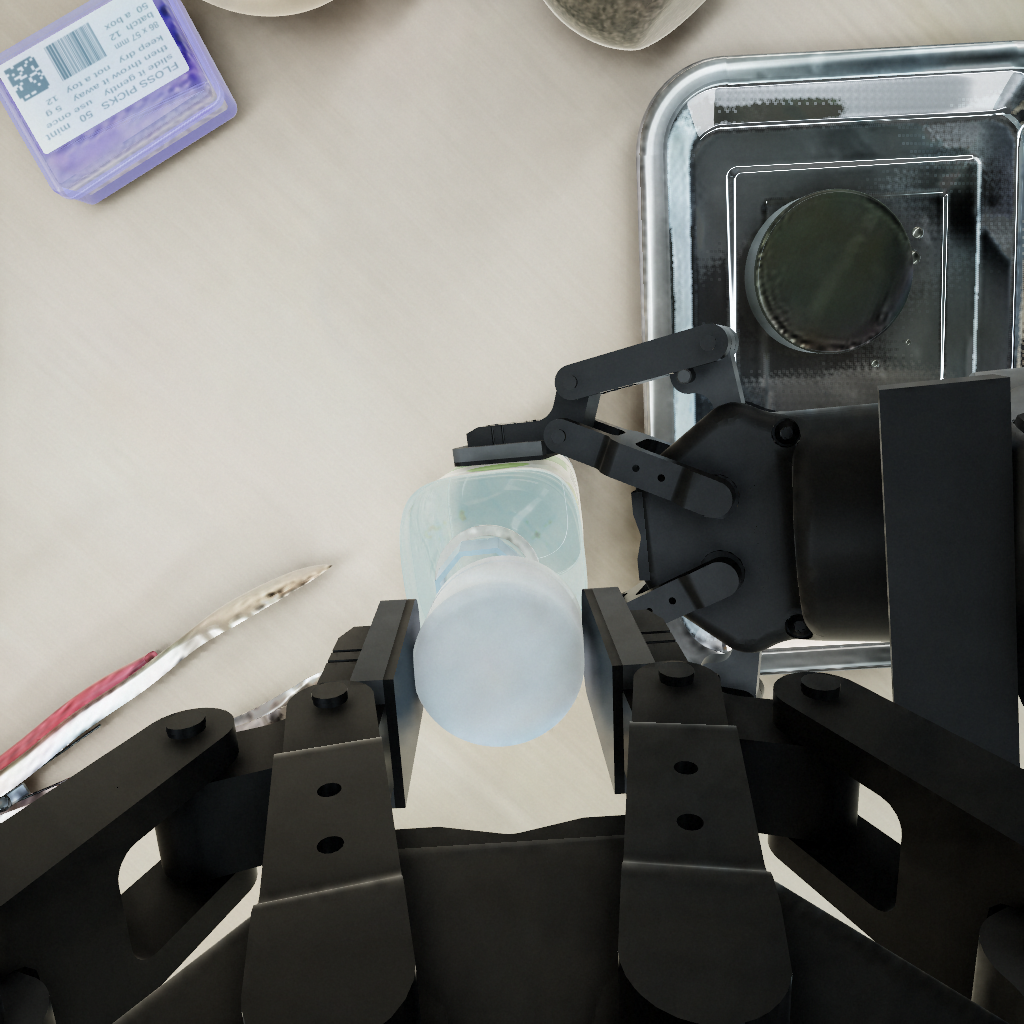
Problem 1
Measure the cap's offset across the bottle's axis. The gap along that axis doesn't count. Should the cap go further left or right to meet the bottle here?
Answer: left
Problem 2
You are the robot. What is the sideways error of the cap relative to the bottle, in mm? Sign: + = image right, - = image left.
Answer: +5 mm
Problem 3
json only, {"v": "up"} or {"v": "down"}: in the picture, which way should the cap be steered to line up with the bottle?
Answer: {"v": "down"}
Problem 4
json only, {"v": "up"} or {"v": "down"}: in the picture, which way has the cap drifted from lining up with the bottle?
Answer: {"v": "up"}
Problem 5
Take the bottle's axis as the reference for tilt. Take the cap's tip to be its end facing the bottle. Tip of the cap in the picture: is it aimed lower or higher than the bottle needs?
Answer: higher
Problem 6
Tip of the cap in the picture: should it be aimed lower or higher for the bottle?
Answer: lower
